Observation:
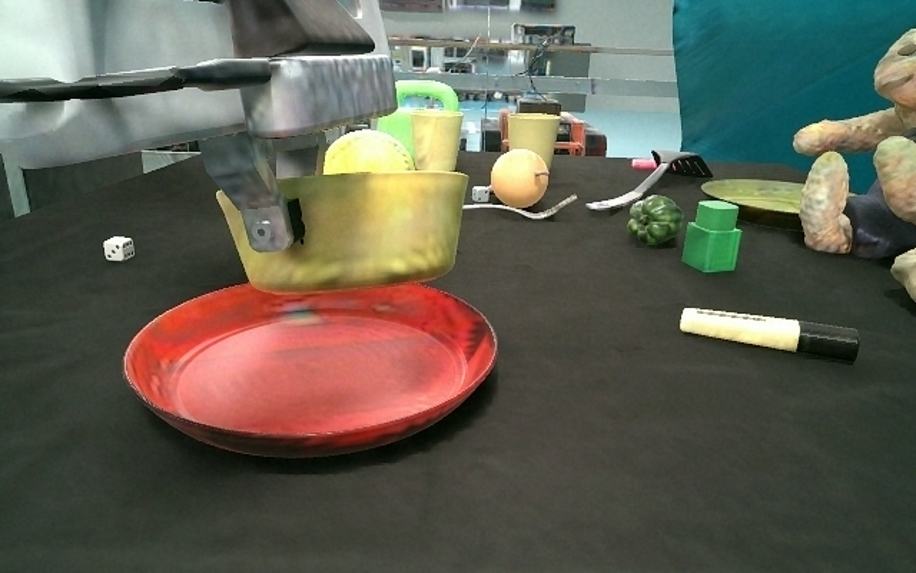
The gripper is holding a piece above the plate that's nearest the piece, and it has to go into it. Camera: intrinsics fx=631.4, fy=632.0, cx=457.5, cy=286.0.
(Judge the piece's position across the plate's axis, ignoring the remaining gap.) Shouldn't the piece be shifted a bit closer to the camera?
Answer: No
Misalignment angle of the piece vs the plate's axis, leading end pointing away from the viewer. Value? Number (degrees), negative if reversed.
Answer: -17
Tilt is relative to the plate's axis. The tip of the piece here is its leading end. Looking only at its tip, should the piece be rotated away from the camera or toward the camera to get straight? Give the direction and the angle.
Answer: Away from the camera, 17°
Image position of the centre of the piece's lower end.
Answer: x=355, y=284
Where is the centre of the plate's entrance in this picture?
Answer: x=320, y=334
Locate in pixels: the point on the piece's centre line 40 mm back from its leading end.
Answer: x=347, y=203
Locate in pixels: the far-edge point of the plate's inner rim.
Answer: x=322, y=275
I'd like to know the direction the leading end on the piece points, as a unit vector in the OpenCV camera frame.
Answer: [0.08, 0.99, 0.08]
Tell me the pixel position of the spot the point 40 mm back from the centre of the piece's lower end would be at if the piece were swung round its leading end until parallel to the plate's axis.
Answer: x=353, y=205
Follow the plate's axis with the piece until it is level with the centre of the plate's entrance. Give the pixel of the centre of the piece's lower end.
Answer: x=357, y=348
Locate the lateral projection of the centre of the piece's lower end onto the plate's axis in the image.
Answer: x=317, y=272
